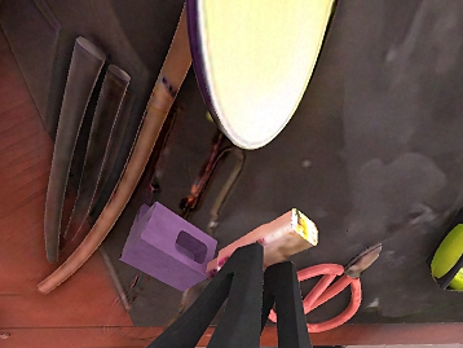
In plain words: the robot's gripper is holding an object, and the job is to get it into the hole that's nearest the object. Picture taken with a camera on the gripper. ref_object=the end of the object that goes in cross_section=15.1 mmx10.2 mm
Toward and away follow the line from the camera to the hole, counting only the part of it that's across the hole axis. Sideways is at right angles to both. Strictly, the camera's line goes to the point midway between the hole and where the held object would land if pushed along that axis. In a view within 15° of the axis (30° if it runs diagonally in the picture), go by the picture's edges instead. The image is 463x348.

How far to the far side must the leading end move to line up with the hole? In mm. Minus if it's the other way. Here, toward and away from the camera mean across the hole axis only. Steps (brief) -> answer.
Leading end at (214, 272), hole at (191, 247)
Gap along the axis ≈ 1.6 mm
Pushed straight in, it lands at (213, 273)
Its miss has a component of 3.5 px to the far side
Scale that way ≈ 1.43 px/mm
Offset = 3.5 / 1.43 = 2.4 mm
So: -2.4
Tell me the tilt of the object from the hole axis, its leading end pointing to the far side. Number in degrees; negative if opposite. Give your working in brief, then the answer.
Leading end at (214, 272)
50 mm back along its center line: (286, 235)
If it were straight, that would be at (287, 233)
The difference has a component of 1.2 px to the near side
At about 1.36 px/mm, that's 1.2 / 1.36 = 0.9 mm
Its back end leans asin(0.9 / 50) = 1° that way, so its leading end points to the far side
So: 1
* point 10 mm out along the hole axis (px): (202, 239)
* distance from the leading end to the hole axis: 17.8 mm
